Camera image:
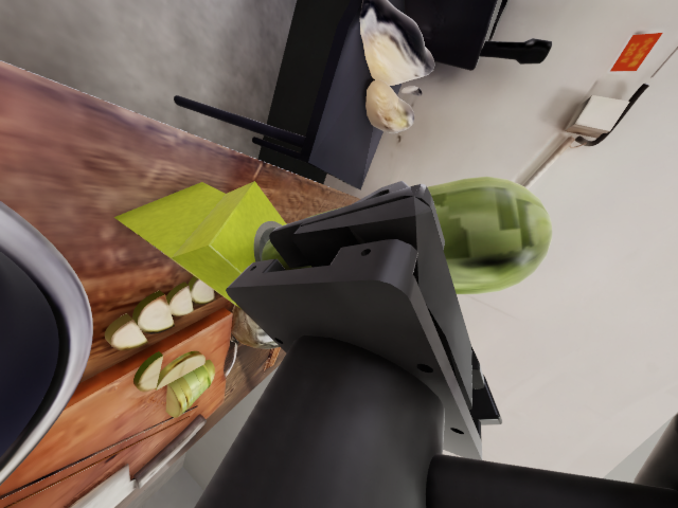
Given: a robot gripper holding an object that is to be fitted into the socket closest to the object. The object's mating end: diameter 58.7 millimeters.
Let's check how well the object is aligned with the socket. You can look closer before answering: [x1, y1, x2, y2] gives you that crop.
[180, 40, 560, 420]
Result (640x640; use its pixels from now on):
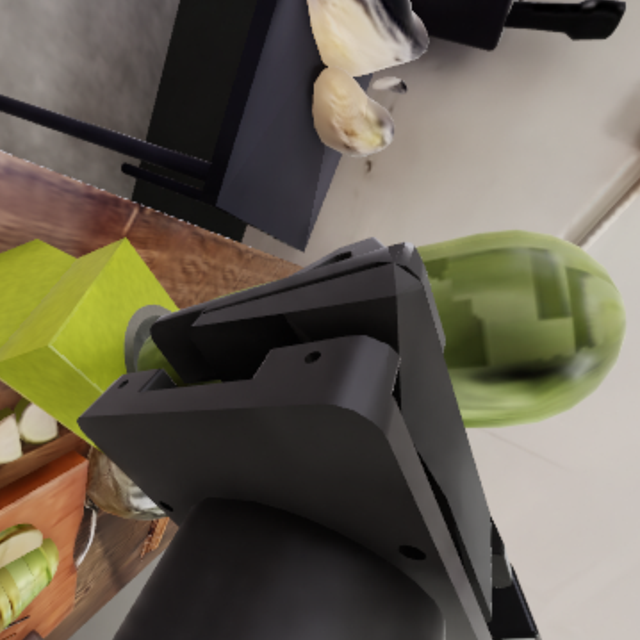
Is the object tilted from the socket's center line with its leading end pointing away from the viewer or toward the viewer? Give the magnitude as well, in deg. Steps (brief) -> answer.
If it were straight, the object would be seen about 56° from end-on
It's seen about 39° from end-on
Its back end leans 56 - 39 = 17° toward the viewer, so its leading end points away from the viewer
Answer: 17° away
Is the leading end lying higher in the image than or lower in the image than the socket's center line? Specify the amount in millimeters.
1.6 mm lower
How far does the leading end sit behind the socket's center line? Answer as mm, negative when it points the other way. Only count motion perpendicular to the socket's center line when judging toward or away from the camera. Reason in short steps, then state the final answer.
Leading end at [170, 368], socket at [170, 365]
Gap along the axis ≈ 8.3 mm
Pushed straight in, it lands at [158, 371]
Its miss has a component of 12.9 px toward the viewer
Scale that way ≈ 1.0 px/mm
Offset = 12.9 / 1.0 = 12.9 mm
Answer: -12.9
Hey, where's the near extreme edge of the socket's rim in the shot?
[136, 374]
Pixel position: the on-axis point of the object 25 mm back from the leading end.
[201, 364]
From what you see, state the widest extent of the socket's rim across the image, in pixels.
105
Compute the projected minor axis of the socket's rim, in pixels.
61
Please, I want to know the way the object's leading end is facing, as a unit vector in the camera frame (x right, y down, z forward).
[-0.81, 0.09, 0.58]
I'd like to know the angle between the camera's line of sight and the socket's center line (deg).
56
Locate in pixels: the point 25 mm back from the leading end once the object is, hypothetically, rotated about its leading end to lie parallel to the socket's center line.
[208, 358]
